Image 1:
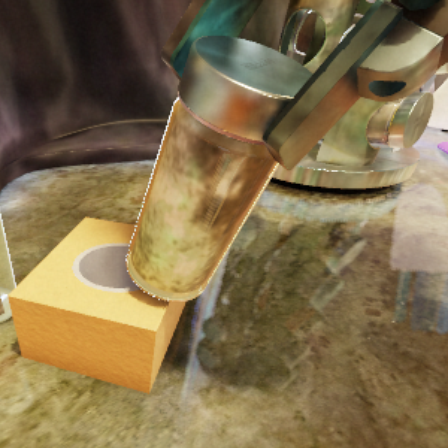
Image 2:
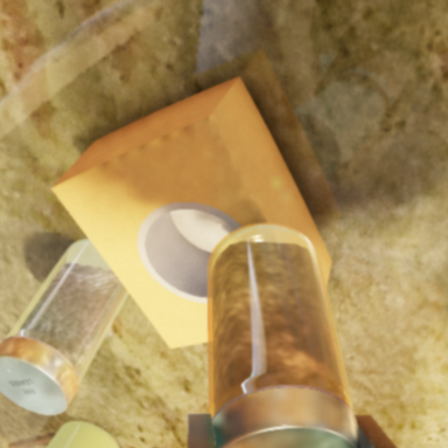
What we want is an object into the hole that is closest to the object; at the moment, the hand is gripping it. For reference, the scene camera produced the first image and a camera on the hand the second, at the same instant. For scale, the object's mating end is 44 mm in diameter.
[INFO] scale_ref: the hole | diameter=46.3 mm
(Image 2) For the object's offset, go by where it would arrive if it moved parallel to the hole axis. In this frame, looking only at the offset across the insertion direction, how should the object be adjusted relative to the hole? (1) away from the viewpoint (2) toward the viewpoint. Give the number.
1
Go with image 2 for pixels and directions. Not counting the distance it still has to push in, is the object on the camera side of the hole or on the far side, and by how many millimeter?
On the camera side, 15 mm.
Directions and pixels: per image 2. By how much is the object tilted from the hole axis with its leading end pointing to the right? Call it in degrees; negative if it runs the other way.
-15.9
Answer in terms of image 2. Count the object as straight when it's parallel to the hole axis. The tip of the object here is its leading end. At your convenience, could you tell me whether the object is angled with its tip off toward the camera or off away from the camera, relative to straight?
Away
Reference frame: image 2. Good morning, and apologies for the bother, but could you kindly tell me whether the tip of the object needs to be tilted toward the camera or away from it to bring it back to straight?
Toward
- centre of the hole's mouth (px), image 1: (119, 265)
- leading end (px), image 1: (165, 272)
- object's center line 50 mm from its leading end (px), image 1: (204, 184)
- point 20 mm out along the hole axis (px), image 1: (119, 232)
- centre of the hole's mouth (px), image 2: (196, 256)
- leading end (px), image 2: (263, 265)
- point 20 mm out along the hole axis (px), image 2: (181, 286)
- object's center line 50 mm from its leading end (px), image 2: (274, 360)
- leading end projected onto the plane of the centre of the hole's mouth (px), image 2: (266, 256)
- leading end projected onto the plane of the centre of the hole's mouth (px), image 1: (164, 282)
